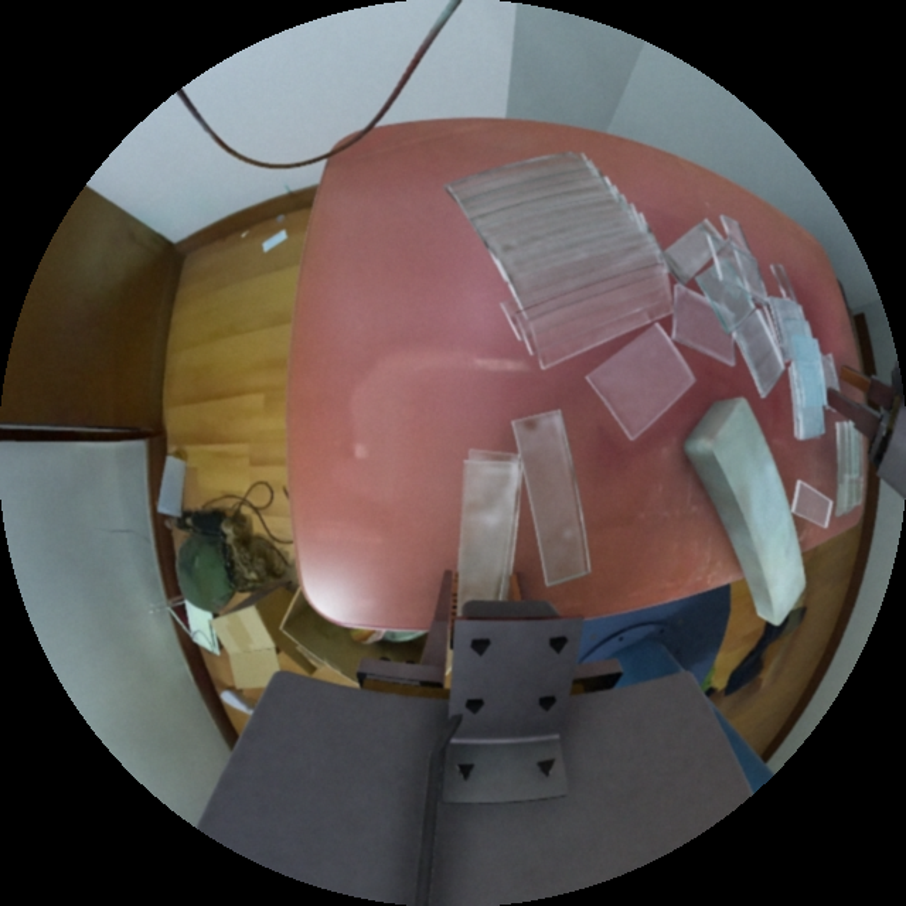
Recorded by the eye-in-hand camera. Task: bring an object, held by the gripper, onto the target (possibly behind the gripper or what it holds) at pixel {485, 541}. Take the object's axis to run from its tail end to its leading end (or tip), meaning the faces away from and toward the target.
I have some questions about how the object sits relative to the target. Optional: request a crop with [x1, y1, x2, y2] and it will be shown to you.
[320, 390, 650, 720]
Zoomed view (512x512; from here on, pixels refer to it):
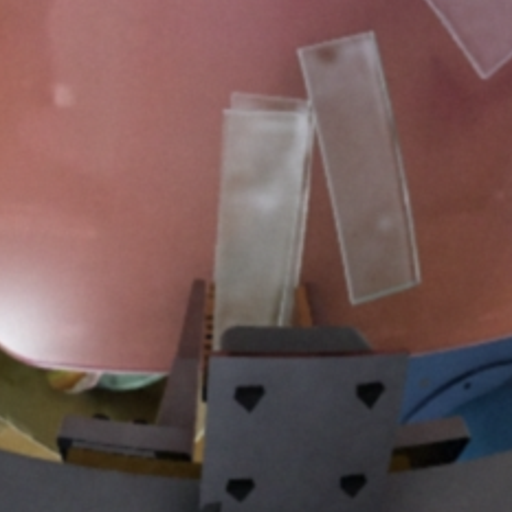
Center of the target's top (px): (256, 235)
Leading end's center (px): (257, 256)
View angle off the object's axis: 27.1°
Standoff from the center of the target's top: 8.2 mm
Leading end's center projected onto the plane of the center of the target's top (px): (256, 248)
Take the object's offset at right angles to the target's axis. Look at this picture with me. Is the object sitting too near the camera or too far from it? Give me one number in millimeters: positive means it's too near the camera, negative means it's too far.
-4.4 mm
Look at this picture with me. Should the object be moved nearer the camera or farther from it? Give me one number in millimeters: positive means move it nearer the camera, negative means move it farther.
+4.4 mm
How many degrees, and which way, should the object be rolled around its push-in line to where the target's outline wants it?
2.8° clockwise.
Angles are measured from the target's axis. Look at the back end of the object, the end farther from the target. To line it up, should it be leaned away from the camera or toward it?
Toward it
